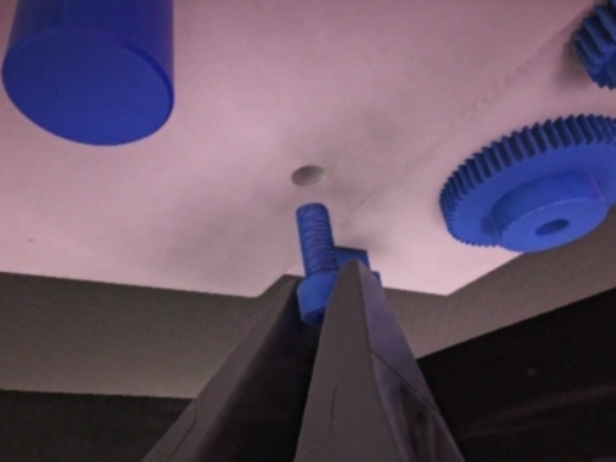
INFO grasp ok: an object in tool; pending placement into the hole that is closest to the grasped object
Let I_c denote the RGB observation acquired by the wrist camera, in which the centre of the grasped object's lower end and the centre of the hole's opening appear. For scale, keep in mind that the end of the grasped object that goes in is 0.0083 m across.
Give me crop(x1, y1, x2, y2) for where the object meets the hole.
crop(210, 130, 400, 320)
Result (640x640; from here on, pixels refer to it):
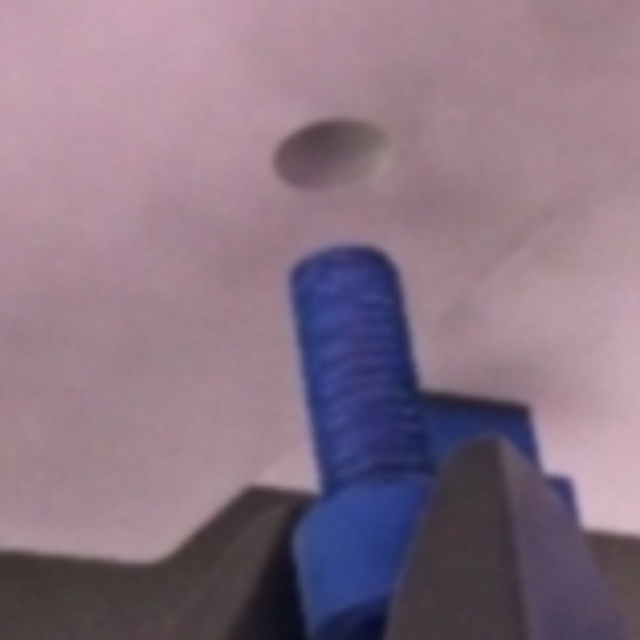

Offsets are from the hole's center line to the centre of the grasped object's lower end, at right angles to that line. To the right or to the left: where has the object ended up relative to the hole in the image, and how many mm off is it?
To the left, 0.7 mm

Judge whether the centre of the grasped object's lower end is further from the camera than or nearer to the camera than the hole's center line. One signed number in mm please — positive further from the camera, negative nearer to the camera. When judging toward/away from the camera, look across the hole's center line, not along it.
2.4

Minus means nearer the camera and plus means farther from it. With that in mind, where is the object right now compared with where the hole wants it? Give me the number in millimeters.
+2.4 mm

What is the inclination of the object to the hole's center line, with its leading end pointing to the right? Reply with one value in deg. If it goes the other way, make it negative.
-1

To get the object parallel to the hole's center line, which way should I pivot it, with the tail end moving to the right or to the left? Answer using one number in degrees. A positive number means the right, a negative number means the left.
-1

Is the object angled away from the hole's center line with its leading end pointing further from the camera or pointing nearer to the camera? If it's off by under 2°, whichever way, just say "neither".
neither
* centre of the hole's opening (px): [333, 157]
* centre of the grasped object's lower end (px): [343, 274]
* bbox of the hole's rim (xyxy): [275, 121, 391, 192]
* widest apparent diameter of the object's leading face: 112 px
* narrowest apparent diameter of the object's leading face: 59 px
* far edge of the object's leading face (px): [348, 303]
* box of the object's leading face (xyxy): [288, 243, 398, 304]
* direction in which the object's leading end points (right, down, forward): [-0.15, -0.85, 0.50]
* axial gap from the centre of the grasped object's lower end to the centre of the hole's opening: 9.1 mm
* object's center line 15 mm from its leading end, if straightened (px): [373, 452]
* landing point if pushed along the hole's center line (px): [326, 176]
